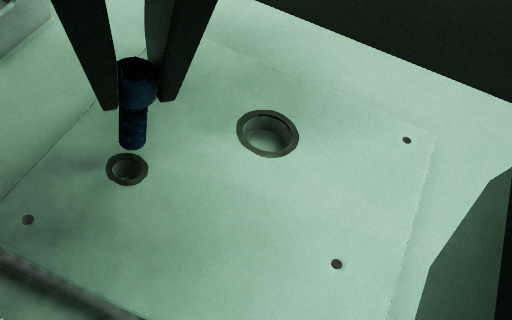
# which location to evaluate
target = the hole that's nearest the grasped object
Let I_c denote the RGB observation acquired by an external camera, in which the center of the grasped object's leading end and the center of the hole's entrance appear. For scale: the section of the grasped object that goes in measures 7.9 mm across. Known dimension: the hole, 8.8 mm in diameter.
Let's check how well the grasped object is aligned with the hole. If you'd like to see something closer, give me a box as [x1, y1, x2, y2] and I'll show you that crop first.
[40, 60, 220, 240]
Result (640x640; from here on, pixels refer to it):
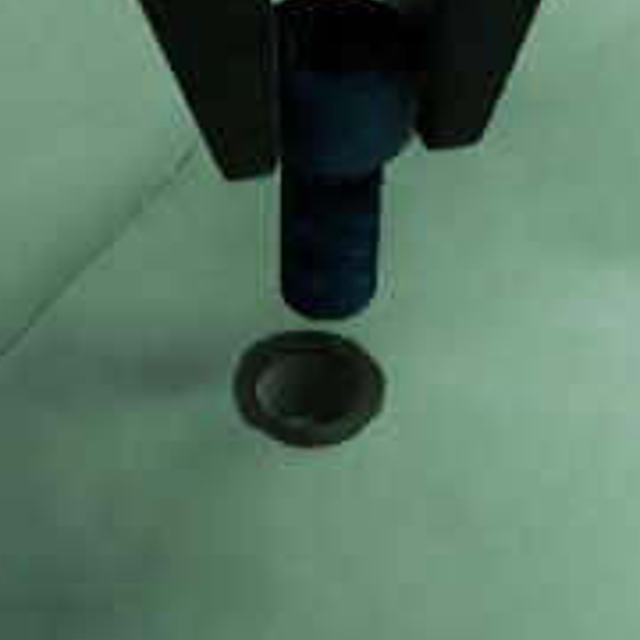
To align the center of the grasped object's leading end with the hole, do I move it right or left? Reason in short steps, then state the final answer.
Leading end at (328, 289), hole at (309, 386)
Gap along the axis ≈ 8.3 mm
Pushed straight in, it lands at (327, 352)
Its miss has a component of 17.5 px right
Scale that way ≈ 11.88 px/mm
Offset = 17.5 / 11.88 = 1.5 mm
Answer: Left
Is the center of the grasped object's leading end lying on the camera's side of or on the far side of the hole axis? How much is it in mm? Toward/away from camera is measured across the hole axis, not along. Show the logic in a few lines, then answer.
Leading end at (328, 289), hole at (309, 386)
Gap along the axis ≈ 8.3 mm
Pushed straight in, it lands at (327, 352)
Its miss has a component of 34.3 px away from the camera
Scale that way ≈ 9.01 px/mm
Offset = 34.3 / 9.01 = 3.8 mm
Answer: 3.8 mm to the far side
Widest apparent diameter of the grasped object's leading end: 97 px
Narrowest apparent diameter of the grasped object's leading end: 71 px
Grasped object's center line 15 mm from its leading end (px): (332, 164)
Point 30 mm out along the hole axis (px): (310, 135)
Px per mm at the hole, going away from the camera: 9.1
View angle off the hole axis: 39 deg
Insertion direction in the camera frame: [-0.17, 0.64, 0.75]
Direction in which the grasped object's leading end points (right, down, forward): [-0.18, 0.63, 0.76]
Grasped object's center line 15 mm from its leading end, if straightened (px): (330, 163)
